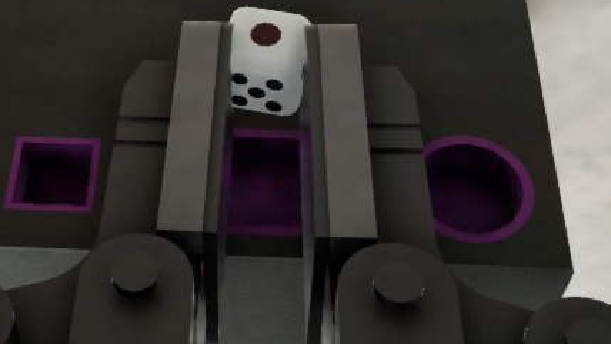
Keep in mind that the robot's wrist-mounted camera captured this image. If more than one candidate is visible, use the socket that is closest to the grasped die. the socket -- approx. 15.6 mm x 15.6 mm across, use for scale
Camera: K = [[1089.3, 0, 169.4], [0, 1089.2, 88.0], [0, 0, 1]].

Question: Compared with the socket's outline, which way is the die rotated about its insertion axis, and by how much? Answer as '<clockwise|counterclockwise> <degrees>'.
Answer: clockwise 11
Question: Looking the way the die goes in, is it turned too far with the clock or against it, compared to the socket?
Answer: With it
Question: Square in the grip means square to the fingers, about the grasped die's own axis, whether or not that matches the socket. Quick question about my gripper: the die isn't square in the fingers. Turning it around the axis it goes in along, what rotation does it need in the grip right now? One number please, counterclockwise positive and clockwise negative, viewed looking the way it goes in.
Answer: 11°
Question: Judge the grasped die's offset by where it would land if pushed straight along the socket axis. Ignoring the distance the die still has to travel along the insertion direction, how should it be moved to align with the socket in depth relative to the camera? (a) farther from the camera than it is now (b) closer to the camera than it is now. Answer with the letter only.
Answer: b
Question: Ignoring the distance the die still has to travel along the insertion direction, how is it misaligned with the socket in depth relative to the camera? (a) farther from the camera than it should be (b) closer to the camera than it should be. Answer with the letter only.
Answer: a
